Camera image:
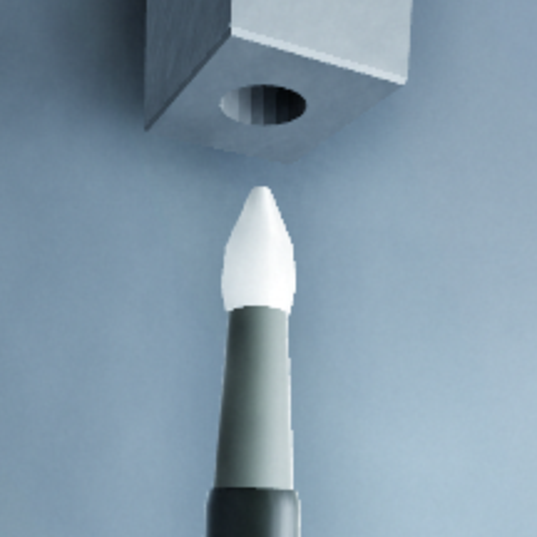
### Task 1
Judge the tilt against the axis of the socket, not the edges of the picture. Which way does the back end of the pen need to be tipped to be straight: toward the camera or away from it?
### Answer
The back end needs to be tipped away from the camera.
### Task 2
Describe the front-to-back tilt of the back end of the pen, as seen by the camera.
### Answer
Leaning toward the camera
